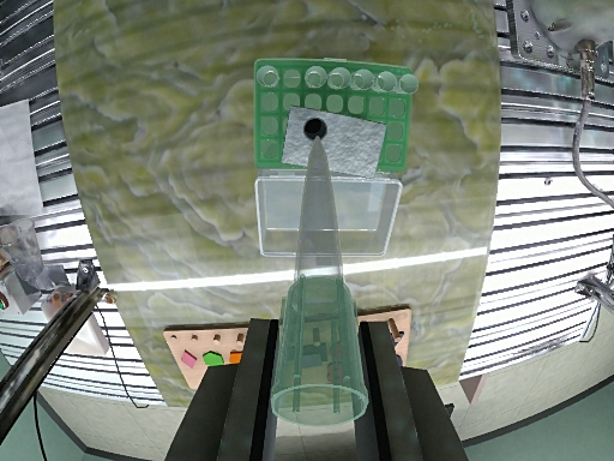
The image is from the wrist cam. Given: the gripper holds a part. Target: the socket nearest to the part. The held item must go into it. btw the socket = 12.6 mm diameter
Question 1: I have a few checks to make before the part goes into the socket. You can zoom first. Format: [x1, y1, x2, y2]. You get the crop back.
[270, 70, 390, 190]
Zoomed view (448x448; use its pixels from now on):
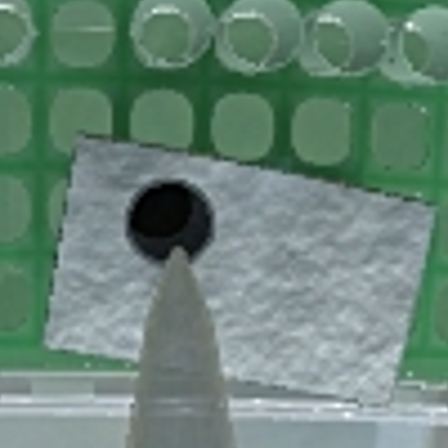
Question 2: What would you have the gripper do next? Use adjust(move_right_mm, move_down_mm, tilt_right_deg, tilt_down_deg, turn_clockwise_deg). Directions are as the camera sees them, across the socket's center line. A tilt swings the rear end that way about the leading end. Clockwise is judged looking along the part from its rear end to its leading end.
adjust(-0.7, -3.9, 3, -8, 0)
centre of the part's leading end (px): x=178, y=253
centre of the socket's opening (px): x=170, y=222
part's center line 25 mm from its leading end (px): x=178, y=301
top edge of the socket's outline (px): x=170, y=182
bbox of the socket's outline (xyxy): [129, 183, 210, 262]
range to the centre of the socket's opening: 18.8 cm
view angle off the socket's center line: 5.8°
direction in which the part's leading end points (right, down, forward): [0.03, -0.52, 0.85]
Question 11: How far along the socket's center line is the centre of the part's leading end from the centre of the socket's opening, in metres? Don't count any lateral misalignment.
Unclear when looking along the axis: about 0.0000 to 0.0200 m. A side view would settle it.
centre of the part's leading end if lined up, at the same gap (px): x=173, y=228
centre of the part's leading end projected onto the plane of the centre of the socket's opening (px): x=174, y=247
